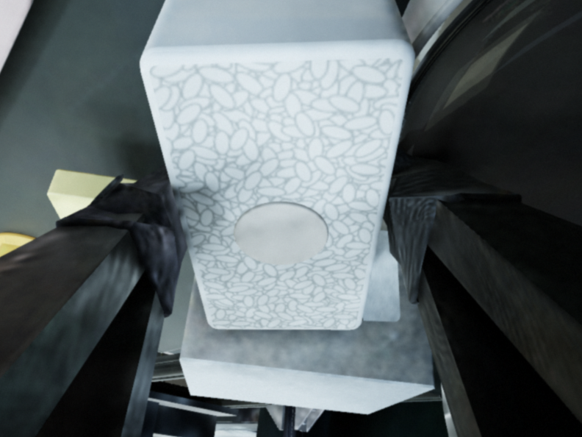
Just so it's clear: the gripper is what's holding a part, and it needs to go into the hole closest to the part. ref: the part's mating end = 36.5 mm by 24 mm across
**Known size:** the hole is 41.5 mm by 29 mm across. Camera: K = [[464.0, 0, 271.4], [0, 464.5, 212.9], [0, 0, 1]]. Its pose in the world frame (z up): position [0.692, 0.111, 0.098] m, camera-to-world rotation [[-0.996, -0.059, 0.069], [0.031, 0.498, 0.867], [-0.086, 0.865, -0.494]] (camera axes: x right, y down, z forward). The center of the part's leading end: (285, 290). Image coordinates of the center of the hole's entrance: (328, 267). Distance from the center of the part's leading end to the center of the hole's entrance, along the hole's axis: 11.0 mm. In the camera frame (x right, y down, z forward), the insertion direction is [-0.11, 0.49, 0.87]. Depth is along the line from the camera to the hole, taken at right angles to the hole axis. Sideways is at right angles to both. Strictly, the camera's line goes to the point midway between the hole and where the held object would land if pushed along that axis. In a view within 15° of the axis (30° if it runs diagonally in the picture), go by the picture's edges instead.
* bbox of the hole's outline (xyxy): [251, 214, 400, 325]
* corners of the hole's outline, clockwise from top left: (261, 214), (396, 232), (400, 325), (251, 307)
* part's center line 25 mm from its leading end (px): (282, 225)
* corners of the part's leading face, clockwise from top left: (221, 255), (350, 253), (360, 332), (211, 332)
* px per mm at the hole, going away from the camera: 3.1
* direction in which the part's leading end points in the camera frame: [0.05, 0.68, 0.73]
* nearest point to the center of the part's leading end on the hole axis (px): (336, 251)
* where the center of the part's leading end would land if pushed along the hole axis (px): (280, 304)

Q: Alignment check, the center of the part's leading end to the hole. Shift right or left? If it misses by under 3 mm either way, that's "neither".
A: right

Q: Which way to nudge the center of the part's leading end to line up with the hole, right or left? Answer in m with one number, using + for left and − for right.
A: -0.0077

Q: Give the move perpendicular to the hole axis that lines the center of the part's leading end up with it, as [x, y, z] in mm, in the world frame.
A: [-12.9, 1.8, -12.6]

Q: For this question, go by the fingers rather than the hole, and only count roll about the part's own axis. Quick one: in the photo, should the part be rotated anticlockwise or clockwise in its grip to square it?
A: It should be rotated anticlockwise in its grip.

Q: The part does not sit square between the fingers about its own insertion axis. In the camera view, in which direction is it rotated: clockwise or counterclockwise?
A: Clockwise

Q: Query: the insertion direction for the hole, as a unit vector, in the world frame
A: [0.14, 0.99, 0.00]

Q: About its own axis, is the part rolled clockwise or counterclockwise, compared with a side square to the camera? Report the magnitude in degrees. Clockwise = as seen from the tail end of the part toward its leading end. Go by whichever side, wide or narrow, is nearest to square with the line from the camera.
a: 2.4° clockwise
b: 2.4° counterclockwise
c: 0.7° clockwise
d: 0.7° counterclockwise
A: a

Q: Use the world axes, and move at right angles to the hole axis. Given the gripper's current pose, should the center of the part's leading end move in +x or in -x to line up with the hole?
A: -x

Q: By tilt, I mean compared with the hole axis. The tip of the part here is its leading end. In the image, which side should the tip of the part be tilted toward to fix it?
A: Left

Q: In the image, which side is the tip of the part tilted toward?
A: Right

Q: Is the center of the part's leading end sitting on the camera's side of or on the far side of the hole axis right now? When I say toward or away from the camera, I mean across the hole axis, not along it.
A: camera's side

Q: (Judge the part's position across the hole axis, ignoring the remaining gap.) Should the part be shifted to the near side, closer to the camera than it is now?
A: No

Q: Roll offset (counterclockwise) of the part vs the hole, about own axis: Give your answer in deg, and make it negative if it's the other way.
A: +3.3

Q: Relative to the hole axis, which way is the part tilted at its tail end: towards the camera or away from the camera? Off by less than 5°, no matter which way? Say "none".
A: away
